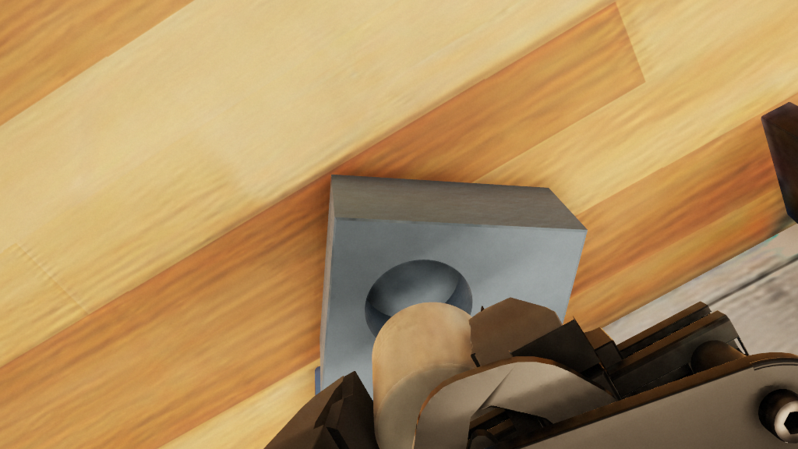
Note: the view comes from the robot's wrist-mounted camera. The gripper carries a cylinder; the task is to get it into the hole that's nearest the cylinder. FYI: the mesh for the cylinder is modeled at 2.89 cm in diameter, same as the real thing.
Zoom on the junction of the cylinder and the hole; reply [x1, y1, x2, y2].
[290, 150, 560, 420]
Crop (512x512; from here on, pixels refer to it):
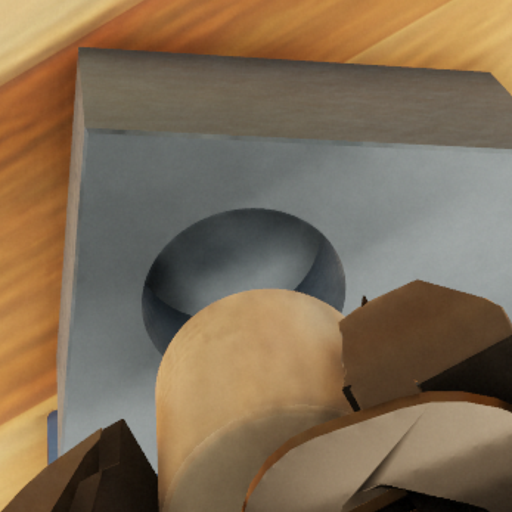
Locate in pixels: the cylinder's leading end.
(265, 385)
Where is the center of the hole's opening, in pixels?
(244, 299)
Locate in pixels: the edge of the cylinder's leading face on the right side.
(371, 357)
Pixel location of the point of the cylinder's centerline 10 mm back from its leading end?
(273, 425)
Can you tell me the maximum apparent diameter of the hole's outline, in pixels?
207 px
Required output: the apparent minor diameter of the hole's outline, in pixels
172 px
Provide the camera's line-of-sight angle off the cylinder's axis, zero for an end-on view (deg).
30 degrees
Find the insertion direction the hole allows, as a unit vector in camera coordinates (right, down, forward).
[-0.12, -0.42, 0.90]
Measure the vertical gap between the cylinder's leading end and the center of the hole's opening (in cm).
2.68 cm
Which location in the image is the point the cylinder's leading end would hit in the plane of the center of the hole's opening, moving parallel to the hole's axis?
(235, 278)
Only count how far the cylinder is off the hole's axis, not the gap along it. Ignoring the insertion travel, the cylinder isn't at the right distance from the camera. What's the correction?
Move it farther from the camera.
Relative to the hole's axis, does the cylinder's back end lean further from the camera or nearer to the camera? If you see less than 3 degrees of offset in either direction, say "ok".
Nearer
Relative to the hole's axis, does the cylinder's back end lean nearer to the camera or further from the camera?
Nearer
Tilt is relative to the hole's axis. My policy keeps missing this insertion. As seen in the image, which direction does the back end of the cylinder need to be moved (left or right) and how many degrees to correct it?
Right, 2 degrees
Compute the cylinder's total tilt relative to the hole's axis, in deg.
9 degrees
